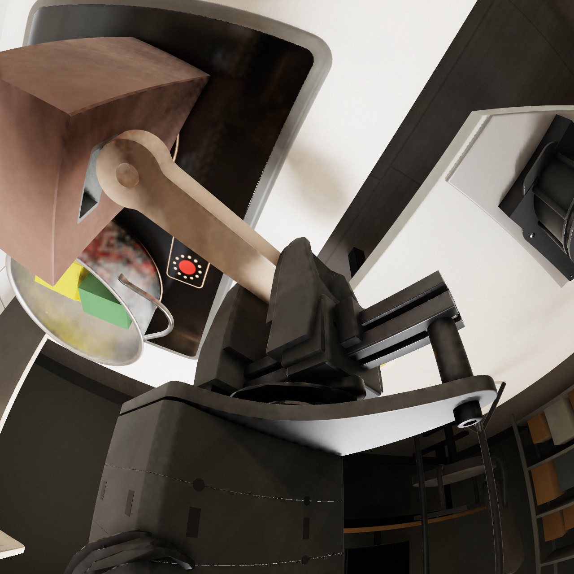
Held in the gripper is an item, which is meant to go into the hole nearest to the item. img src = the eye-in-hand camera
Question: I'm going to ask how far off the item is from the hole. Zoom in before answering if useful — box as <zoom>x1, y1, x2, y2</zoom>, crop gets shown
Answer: <zoom>0, 20, 300, 320</zoom>
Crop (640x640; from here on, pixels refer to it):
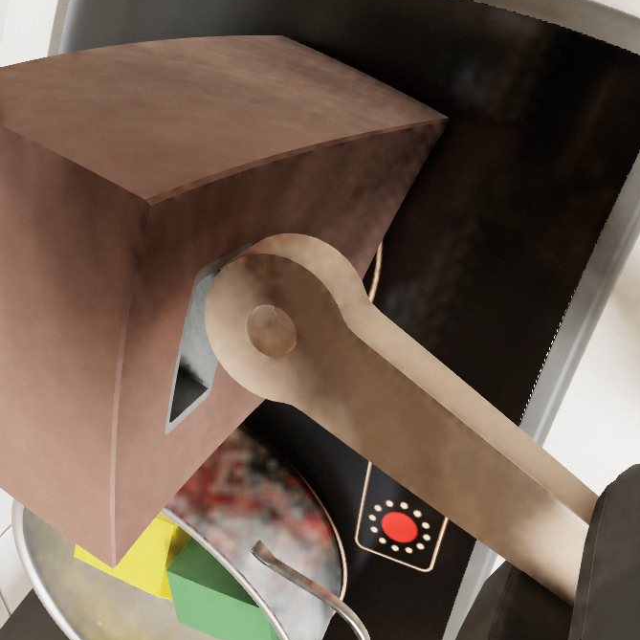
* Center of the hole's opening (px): (203, 341)
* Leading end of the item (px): (225, 272)
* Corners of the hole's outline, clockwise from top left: (197, 282), (246, 254), (209, 388), (168, 425)
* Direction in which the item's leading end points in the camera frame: [-0.68, -0.53, -0.51]
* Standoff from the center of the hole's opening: 0.5 mm
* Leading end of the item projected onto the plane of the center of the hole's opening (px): (222, 271)
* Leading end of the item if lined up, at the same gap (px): (205, 343)
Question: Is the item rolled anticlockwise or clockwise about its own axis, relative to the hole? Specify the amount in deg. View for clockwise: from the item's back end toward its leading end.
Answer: 1° anticlockwise
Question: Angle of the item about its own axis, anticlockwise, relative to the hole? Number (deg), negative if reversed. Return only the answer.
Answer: +1
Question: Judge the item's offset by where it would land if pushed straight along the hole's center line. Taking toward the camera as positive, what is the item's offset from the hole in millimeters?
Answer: 7.5 mm
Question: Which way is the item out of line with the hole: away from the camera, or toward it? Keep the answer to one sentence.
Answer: It is out of line toward the camera.
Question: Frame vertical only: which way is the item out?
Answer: Toward the top
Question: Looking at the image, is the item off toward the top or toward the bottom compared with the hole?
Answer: It's off toward the top of the image.
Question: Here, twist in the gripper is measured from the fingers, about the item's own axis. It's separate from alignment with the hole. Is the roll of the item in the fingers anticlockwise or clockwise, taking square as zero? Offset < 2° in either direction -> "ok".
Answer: Anticlockwise
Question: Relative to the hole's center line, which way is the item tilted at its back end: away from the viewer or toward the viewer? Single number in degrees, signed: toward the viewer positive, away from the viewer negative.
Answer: -10
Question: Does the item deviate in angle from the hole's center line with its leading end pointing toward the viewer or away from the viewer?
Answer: Toward
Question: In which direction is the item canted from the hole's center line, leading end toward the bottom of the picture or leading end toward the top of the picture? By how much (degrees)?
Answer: 6° up
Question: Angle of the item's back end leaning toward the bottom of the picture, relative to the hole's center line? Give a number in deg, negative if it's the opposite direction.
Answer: +6
